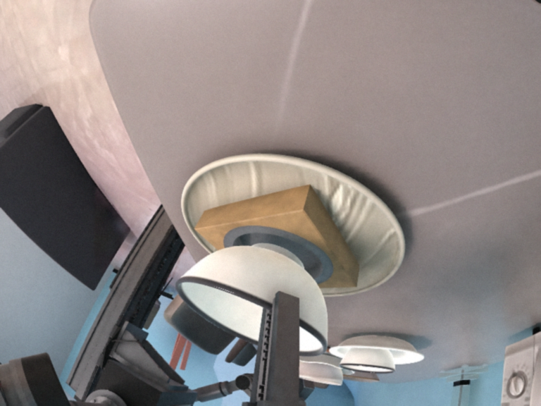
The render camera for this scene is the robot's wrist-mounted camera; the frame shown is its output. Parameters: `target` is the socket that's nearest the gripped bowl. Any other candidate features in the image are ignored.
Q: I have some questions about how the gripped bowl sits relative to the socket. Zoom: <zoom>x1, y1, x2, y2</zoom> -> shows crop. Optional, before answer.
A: <zoom>220, 180, 400, 360</zoom>
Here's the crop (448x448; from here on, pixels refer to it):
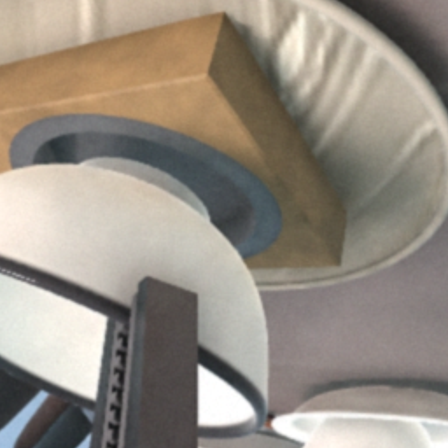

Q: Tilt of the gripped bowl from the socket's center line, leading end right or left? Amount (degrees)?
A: right, 5 degrees

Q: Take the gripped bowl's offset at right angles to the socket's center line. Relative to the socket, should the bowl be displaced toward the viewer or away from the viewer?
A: Away from the viewer

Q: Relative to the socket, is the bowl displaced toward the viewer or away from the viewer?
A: Toward the viewer

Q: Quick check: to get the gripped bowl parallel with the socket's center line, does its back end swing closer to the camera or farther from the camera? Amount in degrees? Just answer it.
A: farther, 3 degrees

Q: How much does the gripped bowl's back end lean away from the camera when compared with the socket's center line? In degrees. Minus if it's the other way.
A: -3

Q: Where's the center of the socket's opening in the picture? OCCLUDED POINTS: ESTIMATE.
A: (141, 201)

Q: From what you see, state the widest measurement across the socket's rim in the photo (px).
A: 232 px

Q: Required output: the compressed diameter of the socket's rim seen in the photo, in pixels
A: 104 px

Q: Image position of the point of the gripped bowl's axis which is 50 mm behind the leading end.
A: (78, 337)

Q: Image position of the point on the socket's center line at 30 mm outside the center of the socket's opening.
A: (115, 279)

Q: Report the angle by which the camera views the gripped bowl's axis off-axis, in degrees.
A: 61 degrees

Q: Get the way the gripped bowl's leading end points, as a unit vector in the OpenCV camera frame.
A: [0.37, -0.67, 0.65]

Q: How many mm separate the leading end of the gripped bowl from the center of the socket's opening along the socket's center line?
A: 5.9 mm

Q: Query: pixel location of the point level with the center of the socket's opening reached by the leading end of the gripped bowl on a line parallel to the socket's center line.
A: (145, 187)

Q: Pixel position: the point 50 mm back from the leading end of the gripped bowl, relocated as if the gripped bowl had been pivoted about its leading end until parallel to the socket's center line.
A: (92, 344)

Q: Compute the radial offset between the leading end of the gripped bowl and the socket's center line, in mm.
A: 10.7 mm
